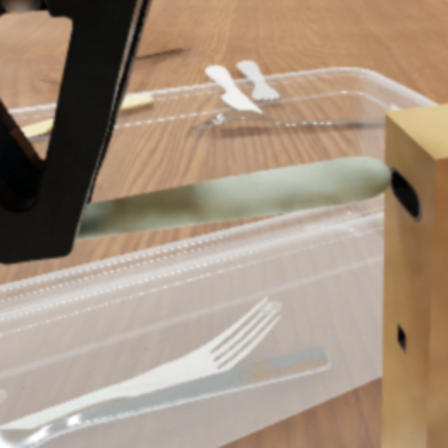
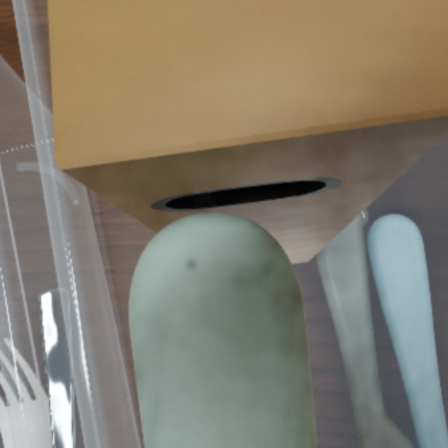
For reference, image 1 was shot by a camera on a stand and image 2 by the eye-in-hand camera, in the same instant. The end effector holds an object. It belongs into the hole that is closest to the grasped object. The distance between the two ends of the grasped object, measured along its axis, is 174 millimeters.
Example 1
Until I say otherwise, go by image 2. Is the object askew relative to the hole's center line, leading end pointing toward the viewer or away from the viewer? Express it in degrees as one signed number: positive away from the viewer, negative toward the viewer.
0
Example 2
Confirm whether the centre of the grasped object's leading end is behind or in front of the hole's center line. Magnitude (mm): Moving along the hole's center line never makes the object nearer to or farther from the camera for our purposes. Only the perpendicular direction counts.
in front, 4.6 mm
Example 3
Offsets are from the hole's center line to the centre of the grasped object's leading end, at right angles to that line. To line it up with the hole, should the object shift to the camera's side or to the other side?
the other side
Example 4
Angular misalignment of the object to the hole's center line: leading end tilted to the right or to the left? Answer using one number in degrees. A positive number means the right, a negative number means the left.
0
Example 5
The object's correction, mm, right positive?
5.9 mm
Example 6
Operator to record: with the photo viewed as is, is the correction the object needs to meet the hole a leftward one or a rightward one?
Rightward
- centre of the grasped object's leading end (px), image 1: (389, 172)
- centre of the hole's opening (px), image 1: (404, 193)
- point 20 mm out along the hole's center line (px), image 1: (339, 205)
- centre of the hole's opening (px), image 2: (244, 195)
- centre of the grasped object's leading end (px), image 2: (203, 213)
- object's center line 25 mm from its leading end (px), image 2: (224, 410)
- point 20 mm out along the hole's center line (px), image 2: (261, 336)
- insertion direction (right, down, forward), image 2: [-0.10, -0.98, 0.16]
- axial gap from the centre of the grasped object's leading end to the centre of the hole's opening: 3.0 mm
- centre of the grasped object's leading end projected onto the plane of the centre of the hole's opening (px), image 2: (201, 192)
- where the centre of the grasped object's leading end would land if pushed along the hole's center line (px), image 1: (398, 171)
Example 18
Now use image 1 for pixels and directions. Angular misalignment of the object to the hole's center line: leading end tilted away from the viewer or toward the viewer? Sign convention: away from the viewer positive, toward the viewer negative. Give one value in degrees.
1
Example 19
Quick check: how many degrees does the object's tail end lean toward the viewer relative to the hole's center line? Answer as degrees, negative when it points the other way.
1
